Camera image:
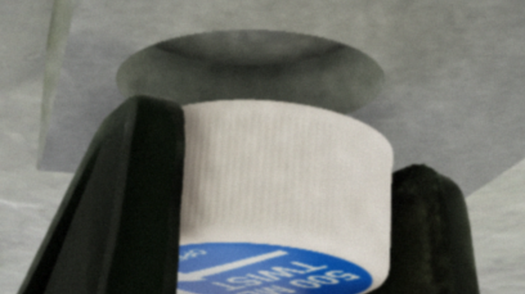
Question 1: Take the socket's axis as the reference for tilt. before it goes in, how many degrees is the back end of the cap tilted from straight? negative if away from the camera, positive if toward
+2°
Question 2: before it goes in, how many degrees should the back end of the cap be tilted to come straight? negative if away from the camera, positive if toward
-2°
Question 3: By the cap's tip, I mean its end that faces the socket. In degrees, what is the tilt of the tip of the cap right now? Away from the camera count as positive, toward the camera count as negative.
+2°
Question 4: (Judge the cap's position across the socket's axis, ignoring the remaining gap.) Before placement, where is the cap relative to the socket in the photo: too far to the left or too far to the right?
It's too far to the right.
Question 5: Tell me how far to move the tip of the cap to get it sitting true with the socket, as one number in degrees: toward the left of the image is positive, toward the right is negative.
3°
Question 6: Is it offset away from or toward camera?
Away
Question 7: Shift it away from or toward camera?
Toward
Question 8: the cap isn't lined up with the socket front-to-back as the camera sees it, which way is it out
back, away from the camera
